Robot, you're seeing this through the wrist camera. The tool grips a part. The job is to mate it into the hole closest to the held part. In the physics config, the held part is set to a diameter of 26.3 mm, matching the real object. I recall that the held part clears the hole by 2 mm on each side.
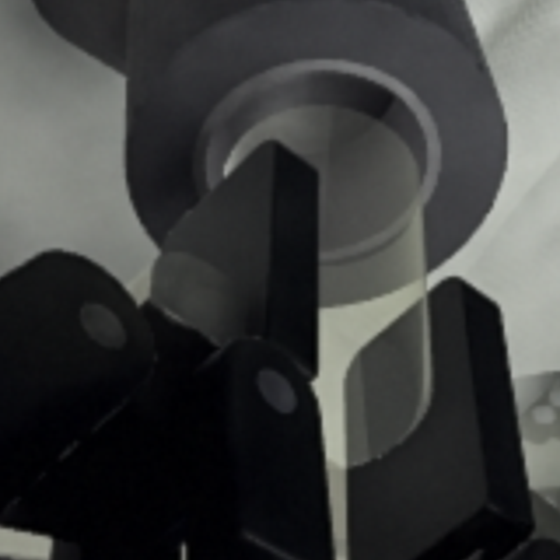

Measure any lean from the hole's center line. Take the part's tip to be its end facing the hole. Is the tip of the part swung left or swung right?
It's swung right.
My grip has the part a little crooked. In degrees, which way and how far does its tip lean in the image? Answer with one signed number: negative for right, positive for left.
-6°
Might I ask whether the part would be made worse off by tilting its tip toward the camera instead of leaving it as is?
No
